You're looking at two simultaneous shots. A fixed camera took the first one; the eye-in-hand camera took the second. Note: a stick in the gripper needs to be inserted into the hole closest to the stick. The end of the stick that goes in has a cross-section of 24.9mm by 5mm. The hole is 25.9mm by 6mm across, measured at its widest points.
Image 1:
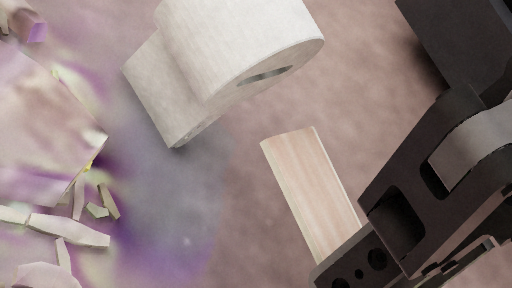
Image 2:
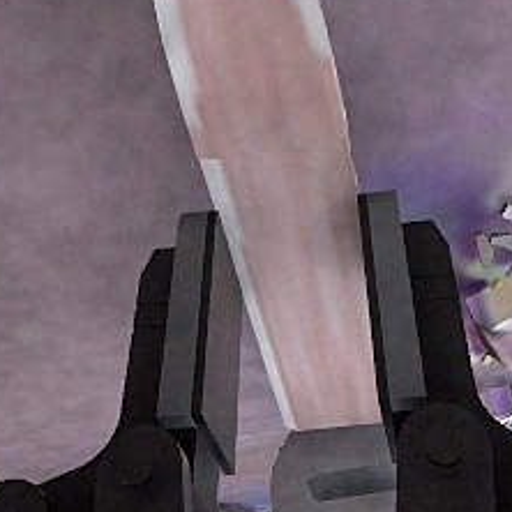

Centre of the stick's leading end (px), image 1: (287, 134)
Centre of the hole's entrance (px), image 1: (265, 75)
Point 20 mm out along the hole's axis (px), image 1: (297, 131)
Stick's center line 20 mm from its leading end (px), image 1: (315, 193)
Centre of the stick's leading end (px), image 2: (343, 415)
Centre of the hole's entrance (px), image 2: (364, 480)
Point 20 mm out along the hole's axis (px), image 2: (346, 432)
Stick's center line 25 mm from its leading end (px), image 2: (323, 338)
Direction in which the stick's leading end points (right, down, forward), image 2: [0.20, 0.83, 0.52]
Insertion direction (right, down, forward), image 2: [0.25, 0.78, 0.57]
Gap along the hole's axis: 19 mm
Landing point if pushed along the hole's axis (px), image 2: (360, 460)
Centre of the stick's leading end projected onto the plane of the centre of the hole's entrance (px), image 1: (256, 82)
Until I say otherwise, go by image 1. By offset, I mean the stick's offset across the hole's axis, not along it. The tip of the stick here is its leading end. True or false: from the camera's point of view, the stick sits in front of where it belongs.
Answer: False
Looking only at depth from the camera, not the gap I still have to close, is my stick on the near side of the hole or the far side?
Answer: It's on the far side.
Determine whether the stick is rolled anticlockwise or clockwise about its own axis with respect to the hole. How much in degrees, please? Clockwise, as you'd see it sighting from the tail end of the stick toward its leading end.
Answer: 2 deg clockwise
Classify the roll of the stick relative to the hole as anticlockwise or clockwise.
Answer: Clockwise
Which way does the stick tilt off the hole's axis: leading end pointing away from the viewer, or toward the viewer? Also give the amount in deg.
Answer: 0 deg
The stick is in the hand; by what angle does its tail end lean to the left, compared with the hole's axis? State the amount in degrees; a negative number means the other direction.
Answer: 5
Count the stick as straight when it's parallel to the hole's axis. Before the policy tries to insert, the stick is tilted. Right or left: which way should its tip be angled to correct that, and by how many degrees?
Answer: Left, 5 degrees
